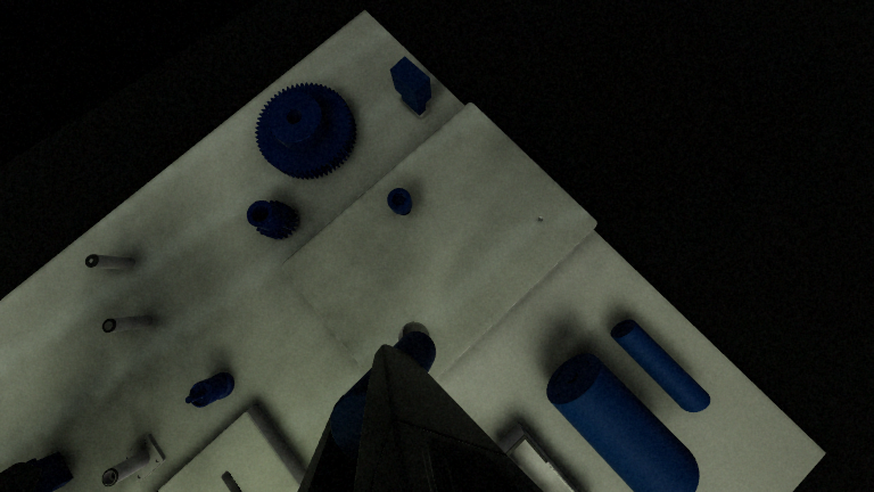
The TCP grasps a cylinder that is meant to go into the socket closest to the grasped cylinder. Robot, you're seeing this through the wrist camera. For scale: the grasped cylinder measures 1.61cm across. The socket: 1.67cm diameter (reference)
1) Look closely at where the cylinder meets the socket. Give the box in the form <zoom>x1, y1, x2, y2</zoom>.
<zoom>370, 280, 490, 400</zoom>
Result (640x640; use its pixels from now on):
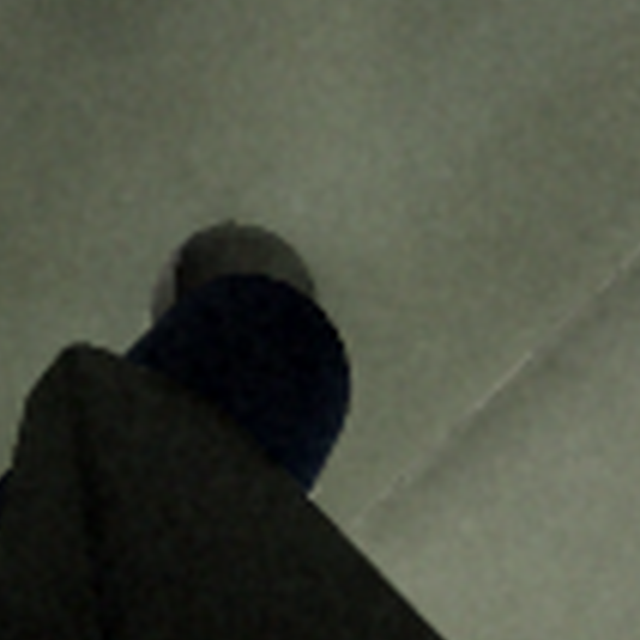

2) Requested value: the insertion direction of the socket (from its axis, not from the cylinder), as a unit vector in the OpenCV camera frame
[0.04, 0.15, 0.99]

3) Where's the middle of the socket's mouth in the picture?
(234, 308)

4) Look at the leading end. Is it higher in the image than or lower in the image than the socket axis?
higher

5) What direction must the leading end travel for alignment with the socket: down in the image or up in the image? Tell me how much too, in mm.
down, 1 mm

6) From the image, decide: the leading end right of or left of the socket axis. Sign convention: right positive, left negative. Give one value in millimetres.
6

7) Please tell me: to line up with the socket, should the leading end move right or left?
left

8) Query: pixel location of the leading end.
(251, 375)

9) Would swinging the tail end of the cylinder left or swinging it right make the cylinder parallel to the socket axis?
right

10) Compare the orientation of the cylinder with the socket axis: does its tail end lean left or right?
left

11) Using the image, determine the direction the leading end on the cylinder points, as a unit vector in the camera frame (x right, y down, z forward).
[0.20, 0.01, 0.98]

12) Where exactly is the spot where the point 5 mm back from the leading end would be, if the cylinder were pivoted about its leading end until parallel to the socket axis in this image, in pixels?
(243, 391)

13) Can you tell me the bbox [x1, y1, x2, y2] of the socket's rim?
[152, 223, 316, 395]

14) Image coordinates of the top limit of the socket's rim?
(235, 222)

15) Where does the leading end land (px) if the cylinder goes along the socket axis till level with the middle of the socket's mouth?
(288, 294)
